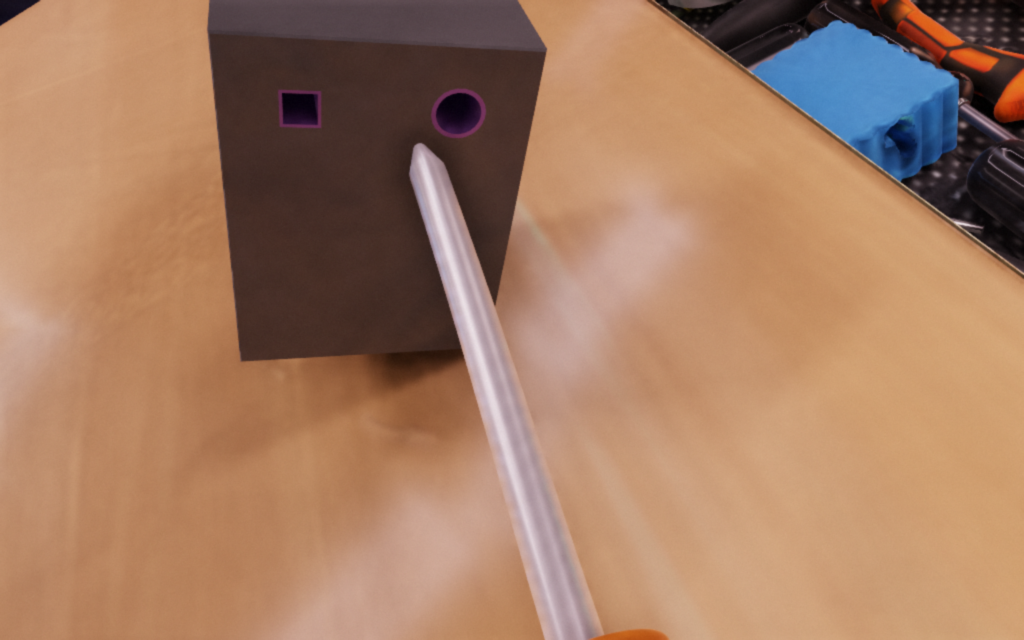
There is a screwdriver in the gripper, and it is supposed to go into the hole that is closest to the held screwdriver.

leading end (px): (419, 148)
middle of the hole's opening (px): (458, 114)
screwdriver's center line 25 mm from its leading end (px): (469, 302)
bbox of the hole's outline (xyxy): [435, 92, 481, 134]
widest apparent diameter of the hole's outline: 46 px
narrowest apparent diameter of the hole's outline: 40 px
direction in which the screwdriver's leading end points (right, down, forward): [-0.28, -0.76, 0.58]
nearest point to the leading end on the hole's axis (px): (475, 157)
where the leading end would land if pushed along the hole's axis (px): (406, 104)
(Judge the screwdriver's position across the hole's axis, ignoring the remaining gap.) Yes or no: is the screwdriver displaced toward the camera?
Yes
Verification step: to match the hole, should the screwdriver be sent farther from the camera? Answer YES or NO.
YES
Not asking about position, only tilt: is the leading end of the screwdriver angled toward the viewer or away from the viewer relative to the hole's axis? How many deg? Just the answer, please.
8 degrees toward
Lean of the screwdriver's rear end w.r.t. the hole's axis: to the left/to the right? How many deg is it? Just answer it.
1 degree right
